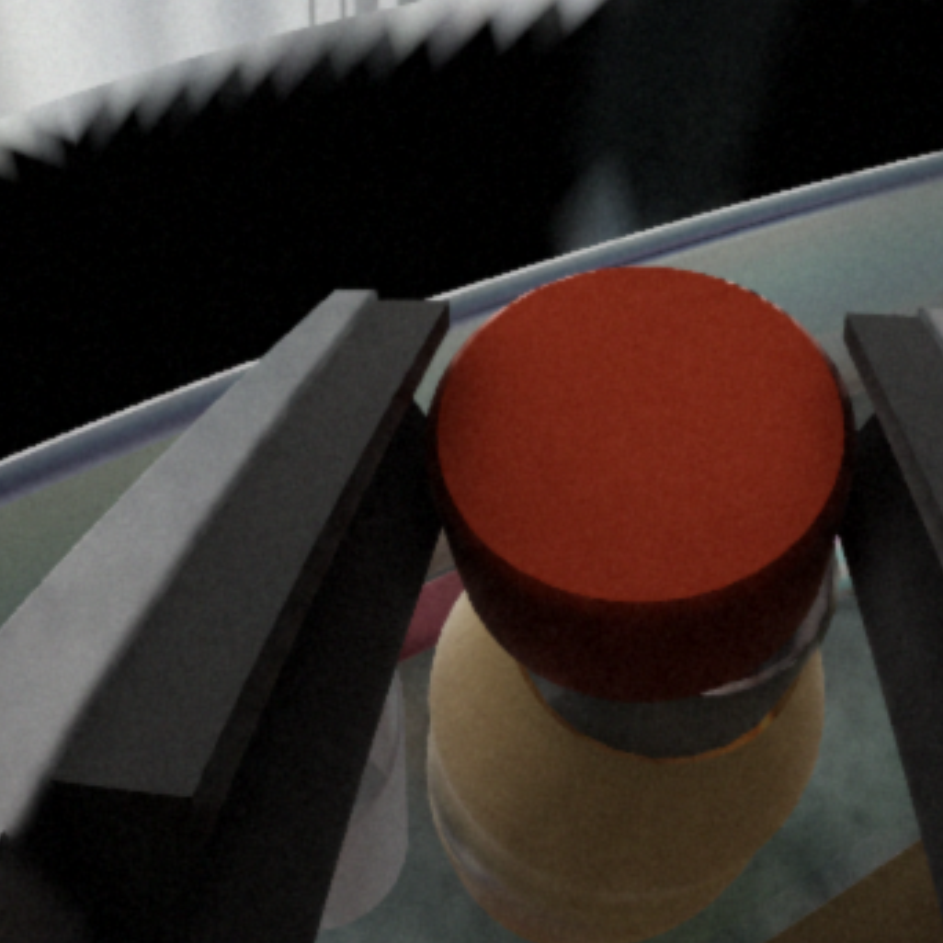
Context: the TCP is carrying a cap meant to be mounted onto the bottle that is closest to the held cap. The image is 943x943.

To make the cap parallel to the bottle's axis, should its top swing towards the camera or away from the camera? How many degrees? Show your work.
Leading end at x=642, y=524
20 mm back along its center line: x=640, y=415
If it were straight, that would be at x=678, y=414
The difference has a component of 11.8 px towards the camera
At about 8.8 px/mm, that's 11.8 / 8.8 = 1.3 mm
Its top leans asin(1.3 / 20) = 4° that way, so its leading end points away from the camera
Answer: away, 4°

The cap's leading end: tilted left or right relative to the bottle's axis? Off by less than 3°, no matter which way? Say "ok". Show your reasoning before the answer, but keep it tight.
Leading end at x=642, y=524
20 mm back along its center line: x=640, y=415
If it were straight, that would be at x=678, y=414
The difference has a component of 34.8 px left
At about 11.05 px/mm, that's 34.8 / 11.05 = 3.1 mm
Its top leans asin(3.1 / 20) = 9° that way, so its leading end points right
Answer: right

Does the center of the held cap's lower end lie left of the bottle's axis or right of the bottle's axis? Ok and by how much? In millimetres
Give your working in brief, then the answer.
Leading end at x=642, y=524, bottle at x=685, y=553
Gap along the axis ≈ 5.0 mm
Pushed straight on, it lands at x=634, y=547
Its miss has a component of 49.8 px left
Scale that way ≈ 9.05 px/mm
Offset = 49.8 / 9.05 = 5.5 mm
Answer: left, 5.5 mm
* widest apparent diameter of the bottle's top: 320 px
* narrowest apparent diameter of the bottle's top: 276 px
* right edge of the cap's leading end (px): x=824, y=576
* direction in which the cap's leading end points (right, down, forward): [-0.05, 0.52, 0.85]
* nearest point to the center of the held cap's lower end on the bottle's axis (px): x=694, y=531
